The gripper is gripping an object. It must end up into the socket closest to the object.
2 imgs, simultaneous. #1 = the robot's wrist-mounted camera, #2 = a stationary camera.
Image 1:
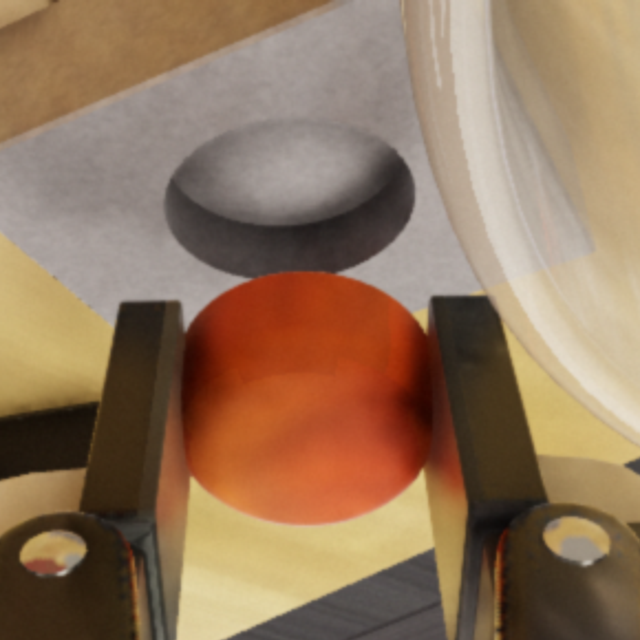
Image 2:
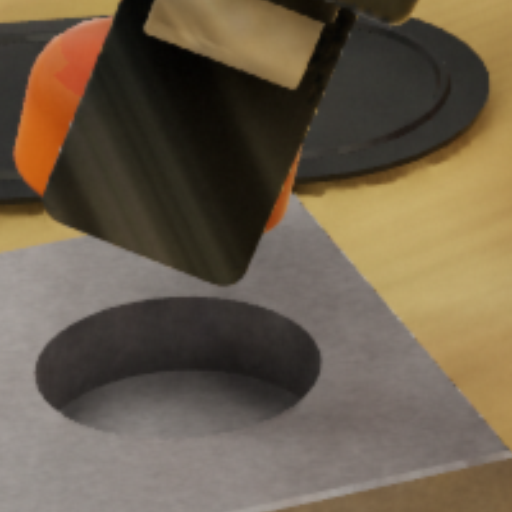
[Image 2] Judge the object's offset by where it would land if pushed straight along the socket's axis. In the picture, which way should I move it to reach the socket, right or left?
right
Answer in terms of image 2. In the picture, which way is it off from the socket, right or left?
left
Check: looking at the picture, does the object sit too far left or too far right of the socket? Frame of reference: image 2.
Too far left
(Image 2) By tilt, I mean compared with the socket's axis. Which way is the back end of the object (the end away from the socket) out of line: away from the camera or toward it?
Away from the camera
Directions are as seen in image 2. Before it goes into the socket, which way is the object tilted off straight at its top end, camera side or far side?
Far side
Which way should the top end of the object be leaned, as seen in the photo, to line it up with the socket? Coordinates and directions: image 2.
Left
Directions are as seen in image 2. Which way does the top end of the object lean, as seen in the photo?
Right
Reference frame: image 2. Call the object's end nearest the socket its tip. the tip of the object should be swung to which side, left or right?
right
